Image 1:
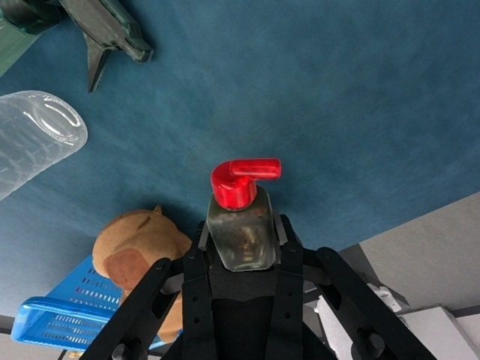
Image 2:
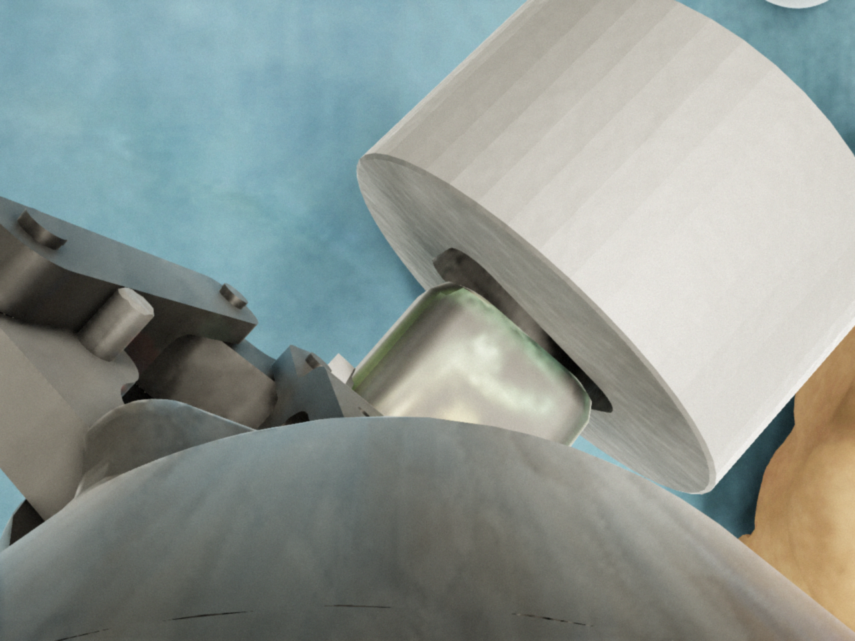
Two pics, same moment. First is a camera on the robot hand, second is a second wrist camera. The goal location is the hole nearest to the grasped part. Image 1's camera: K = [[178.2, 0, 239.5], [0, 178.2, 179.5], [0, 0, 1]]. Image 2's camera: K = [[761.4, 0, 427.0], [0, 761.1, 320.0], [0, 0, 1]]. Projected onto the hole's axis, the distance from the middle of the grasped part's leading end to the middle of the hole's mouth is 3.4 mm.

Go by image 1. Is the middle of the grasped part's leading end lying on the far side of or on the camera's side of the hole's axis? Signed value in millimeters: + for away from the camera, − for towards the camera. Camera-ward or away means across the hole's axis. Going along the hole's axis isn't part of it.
-4
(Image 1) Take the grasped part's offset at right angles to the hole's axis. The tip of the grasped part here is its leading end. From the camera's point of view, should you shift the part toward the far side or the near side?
The far side
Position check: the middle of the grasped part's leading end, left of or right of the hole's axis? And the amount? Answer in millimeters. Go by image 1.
0 mm
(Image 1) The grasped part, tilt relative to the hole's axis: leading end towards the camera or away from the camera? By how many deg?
away, 1 degree
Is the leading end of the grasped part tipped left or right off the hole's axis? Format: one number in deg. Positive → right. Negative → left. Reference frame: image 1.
5
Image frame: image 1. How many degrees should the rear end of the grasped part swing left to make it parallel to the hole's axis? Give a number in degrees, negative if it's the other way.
-5
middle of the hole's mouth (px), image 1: (248, 251)
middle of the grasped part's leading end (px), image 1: (248, 253)
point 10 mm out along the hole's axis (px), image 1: (248, 246)
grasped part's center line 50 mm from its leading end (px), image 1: (241, 220)
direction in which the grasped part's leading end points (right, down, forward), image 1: [0.14, 0.77, 0.63]
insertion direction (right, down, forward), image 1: [0.06, 0.79, 0.61]
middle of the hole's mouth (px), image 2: (517, 332)
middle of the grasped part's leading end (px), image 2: (511, 341)
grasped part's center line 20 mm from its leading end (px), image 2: (457, 408)
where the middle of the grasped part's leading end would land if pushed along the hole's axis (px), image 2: (521, 331)
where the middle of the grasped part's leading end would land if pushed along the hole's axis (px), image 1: (248, 255)
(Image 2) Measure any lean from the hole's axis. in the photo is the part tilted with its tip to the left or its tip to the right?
left
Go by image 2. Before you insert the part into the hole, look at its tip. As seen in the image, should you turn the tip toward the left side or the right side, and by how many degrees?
The right side, 5 degrees
